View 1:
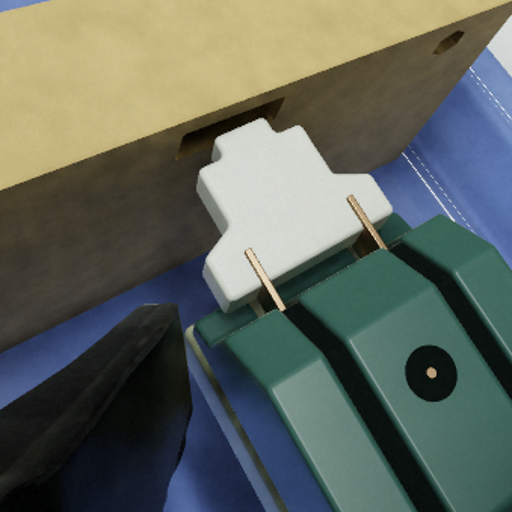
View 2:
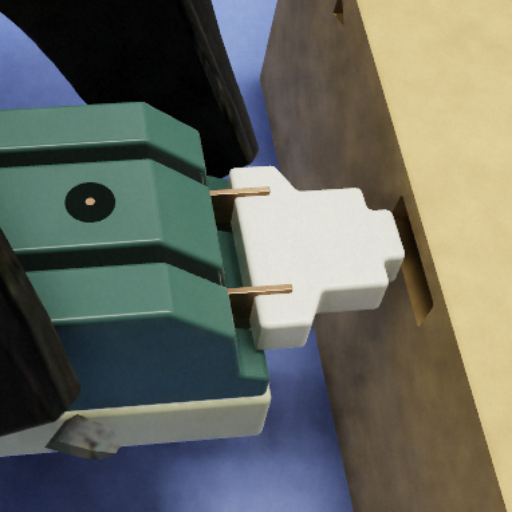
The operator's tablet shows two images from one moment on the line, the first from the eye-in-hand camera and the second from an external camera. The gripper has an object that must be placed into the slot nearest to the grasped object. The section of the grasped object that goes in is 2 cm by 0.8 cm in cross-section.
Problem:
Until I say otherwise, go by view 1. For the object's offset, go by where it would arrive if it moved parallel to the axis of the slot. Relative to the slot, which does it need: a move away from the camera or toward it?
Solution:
away
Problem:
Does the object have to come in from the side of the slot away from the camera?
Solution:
No
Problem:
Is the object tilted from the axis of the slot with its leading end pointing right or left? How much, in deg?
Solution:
0.8 degrees right
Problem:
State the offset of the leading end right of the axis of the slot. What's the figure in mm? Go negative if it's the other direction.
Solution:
-0.1
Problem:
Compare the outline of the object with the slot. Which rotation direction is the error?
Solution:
Counterclockwise
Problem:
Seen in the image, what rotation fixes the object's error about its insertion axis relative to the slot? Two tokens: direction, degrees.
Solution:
clockwise 7.1
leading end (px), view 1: (236, 136)
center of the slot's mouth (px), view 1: (231, 127)
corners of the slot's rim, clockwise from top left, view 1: (183, 134), (286, 95), (273, 121), (174, 160)
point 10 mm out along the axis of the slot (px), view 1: (260, 172)
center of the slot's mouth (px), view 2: (410, 260)
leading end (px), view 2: (393, 245)
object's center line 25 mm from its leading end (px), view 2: (247, 255)
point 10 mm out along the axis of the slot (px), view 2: (352, 265)
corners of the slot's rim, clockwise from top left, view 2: (402, 193), (434, 305), (418, 328), (388, 220)
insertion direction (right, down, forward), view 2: [0.99, -0.08, 0.09]
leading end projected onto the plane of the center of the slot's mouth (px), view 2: (412, 243)
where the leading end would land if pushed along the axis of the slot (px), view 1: (227, 122)
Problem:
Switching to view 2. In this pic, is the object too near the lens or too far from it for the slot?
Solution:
Too near
